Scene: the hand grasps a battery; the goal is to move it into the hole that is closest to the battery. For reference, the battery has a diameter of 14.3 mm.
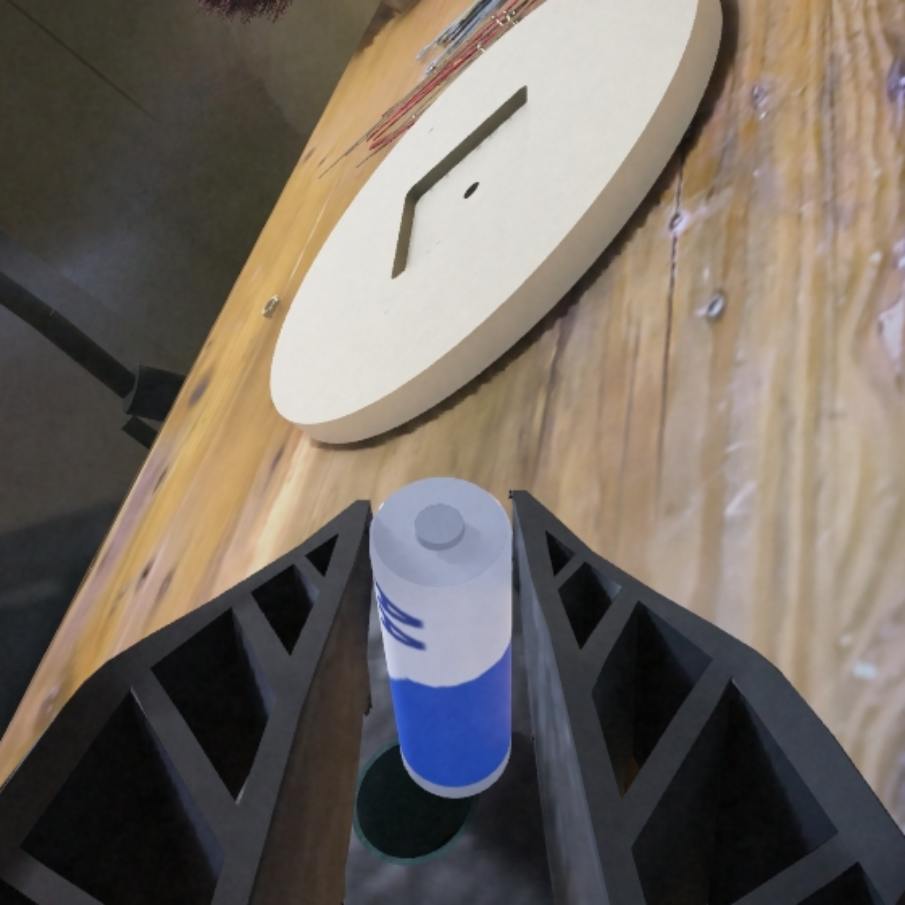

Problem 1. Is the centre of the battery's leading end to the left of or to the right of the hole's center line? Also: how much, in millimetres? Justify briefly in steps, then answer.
Leading end at x=456, y=747, hole at x=414, y=796
Gap along the axis ≈ 2.2 mm
Pushed straight in, it lands at x=460, y=754
Its miss has a component of 46.4 px right
Scale that way ≈ 7.32 px/mm
Offset = 46.4 / 7.32 = 6.3 mm
So: 6.3 mm right

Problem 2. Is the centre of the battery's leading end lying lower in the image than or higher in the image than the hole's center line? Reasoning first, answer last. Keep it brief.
Leading end at x=456, y=747, hole at x=414, y=796
Gap along the axis ≈ 2.2 mm
Pushed straight in, it lands at x=460, y=754
Its miss has a component of 35.6 px toward the top of the picture
Scale that way ≈ 7.3 px/mm
Offset = 35.6 / 7.3 = 4.9 mm
So: Higher

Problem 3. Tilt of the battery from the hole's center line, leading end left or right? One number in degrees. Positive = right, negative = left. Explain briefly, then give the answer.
Leading end at x=456, y=747
30 mm back along its center line: x=447, y=628
If it were straight, that would be at x=381, y=631
The difference has a component of 63.9 px right
At about 8.6 px/mm, that's 63.9 / 8.6 = 7.4 mm
Its tail end leans asin(7.4 / 30) = 14° that way, so its leading end points left
So: -14
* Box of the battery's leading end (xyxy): [401, 697, 510, 800]
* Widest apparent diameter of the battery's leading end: 109 px
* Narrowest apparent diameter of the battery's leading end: 103 px
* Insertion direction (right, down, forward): [0.28, 0.66, 0.70]
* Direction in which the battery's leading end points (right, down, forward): [0.04, 0.67, 0.74]
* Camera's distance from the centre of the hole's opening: 15.6 cm
